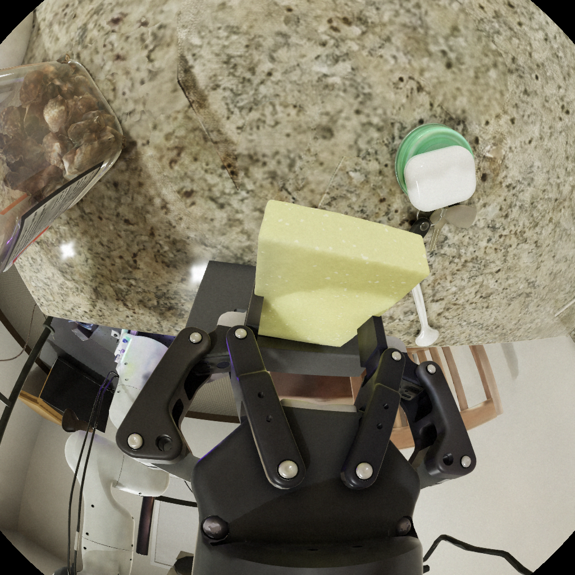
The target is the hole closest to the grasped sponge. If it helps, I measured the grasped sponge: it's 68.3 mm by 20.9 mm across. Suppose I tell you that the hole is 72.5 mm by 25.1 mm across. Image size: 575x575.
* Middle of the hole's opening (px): (279, 325)
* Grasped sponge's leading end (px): (298, 328)
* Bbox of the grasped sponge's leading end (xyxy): [252, 308, 341, 347]
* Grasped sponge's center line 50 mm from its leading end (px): (314, 302)
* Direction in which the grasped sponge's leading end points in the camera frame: [-0.14, 0.45, 0.88]
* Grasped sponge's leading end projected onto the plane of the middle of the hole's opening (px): (297, 332)
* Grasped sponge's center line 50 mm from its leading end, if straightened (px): (314, 278)
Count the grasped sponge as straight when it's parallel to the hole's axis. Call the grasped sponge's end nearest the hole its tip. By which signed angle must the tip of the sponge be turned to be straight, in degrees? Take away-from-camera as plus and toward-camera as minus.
-21°
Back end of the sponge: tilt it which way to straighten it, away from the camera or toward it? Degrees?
Away from the camera, 21°
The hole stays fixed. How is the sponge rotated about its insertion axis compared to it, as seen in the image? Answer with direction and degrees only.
clockwise 4 degrees
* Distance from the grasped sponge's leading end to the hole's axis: 15 mm
